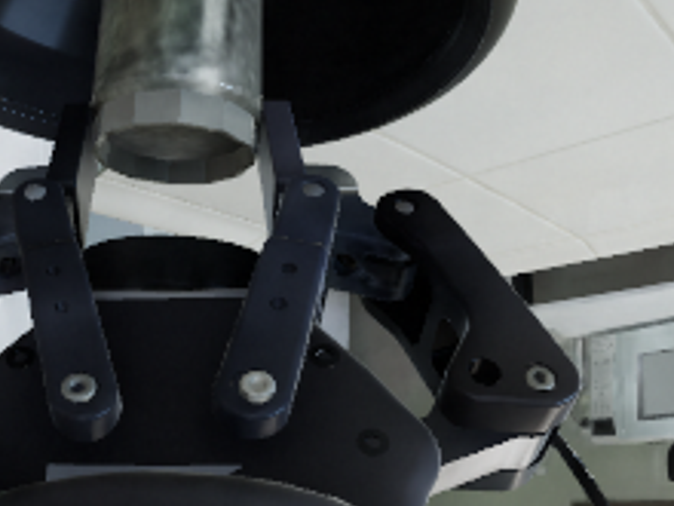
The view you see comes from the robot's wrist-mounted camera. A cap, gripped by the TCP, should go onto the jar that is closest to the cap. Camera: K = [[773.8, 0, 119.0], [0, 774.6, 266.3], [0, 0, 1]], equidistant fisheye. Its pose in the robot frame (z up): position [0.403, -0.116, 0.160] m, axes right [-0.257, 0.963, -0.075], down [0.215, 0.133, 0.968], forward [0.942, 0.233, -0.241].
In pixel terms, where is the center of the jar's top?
[173, 156]

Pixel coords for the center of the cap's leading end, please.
[175, 265]

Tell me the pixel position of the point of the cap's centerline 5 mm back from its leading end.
[174, 287]

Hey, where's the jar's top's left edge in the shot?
[91, 152]

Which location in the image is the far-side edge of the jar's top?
[172, 185]

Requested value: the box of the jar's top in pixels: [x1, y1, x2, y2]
[92, 122, 255, 185]

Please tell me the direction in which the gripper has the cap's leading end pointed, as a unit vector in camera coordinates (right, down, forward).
[0.07, -0.96, 0.28]

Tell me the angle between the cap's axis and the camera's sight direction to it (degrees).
73

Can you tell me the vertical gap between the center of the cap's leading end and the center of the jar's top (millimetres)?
26

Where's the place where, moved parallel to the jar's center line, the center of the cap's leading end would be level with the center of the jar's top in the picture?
[181, 160]

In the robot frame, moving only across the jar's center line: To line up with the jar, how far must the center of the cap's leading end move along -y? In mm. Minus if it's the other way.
3

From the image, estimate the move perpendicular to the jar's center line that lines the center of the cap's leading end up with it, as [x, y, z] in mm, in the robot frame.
[-1.3, -2.5, 0.0]

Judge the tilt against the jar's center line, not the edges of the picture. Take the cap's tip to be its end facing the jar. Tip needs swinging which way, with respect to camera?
Toward the camera.

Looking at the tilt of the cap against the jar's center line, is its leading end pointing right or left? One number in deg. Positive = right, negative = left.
0

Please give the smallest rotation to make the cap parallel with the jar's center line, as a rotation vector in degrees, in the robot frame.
[0, 2, 0]

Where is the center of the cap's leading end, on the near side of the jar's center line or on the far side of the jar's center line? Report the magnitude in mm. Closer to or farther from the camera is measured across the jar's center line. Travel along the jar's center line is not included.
2 mm to the far side

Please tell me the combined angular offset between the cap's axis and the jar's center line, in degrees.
2
